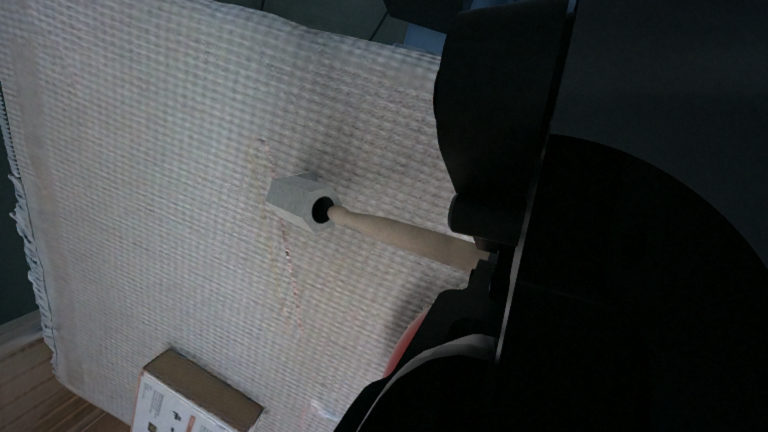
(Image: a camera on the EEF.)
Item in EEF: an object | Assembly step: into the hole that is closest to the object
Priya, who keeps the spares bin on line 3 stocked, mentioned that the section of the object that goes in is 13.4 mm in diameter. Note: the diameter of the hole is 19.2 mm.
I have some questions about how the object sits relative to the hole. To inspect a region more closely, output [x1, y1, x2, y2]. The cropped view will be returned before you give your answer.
[290, 150, 390, 250]
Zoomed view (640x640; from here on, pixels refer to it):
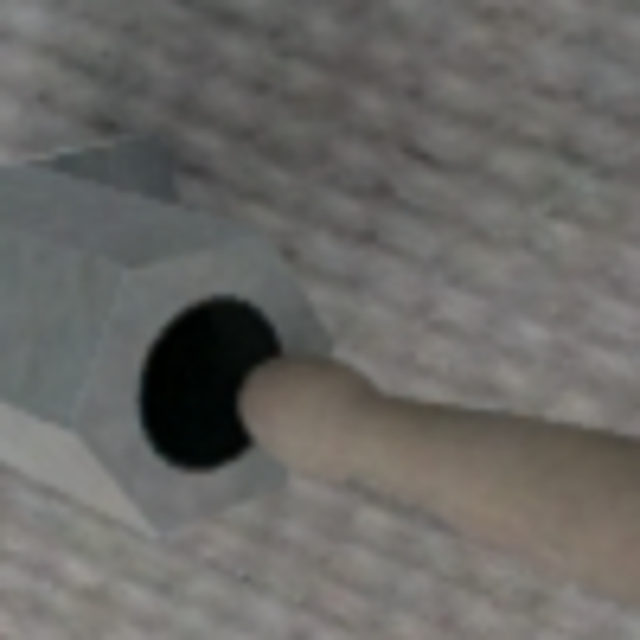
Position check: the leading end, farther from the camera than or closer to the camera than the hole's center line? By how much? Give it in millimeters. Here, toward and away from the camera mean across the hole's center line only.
farther, 5.5 mm
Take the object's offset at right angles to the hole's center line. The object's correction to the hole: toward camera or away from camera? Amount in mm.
Toward camera, 5.5 mm.
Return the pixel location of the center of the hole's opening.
[213, 385]
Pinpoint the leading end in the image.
[254, 393]
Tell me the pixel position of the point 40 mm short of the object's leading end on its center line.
[510, 478]
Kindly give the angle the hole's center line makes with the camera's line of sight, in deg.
40.2°
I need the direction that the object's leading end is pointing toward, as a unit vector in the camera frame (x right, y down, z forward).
[-0.78, -0.23, 0.58]
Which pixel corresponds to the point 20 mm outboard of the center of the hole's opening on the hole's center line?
[329, 429]
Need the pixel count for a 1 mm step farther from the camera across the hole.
6.9
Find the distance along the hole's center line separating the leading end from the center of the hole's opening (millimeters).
0.8 mm
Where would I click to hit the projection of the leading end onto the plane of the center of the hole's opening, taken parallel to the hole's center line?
[250, 391]
